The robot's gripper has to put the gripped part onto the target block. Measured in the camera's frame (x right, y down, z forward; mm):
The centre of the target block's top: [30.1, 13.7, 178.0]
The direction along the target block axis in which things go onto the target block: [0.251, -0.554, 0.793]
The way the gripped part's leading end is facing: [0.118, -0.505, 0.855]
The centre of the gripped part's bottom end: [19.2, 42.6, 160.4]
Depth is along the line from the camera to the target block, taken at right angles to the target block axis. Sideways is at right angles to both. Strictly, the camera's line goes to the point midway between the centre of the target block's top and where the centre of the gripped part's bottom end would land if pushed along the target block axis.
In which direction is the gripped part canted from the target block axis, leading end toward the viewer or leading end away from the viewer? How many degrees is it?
away, 5°

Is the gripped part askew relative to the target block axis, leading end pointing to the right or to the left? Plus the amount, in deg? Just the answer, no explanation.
left, 7°

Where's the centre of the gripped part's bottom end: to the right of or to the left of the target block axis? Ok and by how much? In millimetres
left, 2 mm

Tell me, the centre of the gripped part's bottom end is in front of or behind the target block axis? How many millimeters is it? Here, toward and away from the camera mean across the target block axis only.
behind, 14 mm
